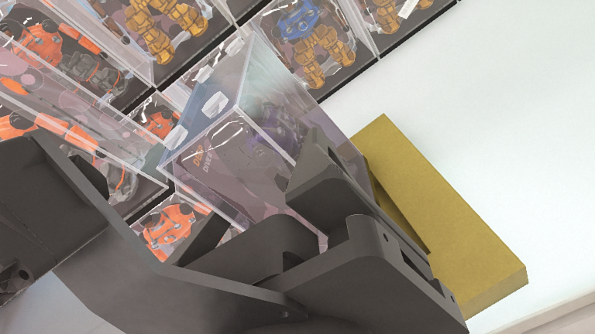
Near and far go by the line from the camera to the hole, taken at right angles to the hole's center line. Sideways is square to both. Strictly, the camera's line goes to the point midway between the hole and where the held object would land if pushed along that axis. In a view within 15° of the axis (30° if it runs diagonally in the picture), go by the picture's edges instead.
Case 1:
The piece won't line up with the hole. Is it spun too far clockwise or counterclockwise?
It's spun 12.5° too far clockwise.
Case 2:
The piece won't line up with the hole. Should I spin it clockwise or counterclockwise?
Spin it 12.5° counterclockwise.
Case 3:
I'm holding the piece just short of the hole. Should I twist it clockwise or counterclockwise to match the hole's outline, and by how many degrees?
Counterclockwise, 12.5 degrees.
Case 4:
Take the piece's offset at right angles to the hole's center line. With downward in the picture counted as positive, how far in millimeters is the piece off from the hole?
+6 mm
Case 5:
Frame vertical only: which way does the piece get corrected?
Toward the top
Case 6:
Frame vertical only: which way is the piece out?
Toward the bottom
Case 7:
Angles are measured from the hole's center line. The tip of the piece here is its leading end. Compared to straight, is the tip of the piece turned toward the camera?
Yes
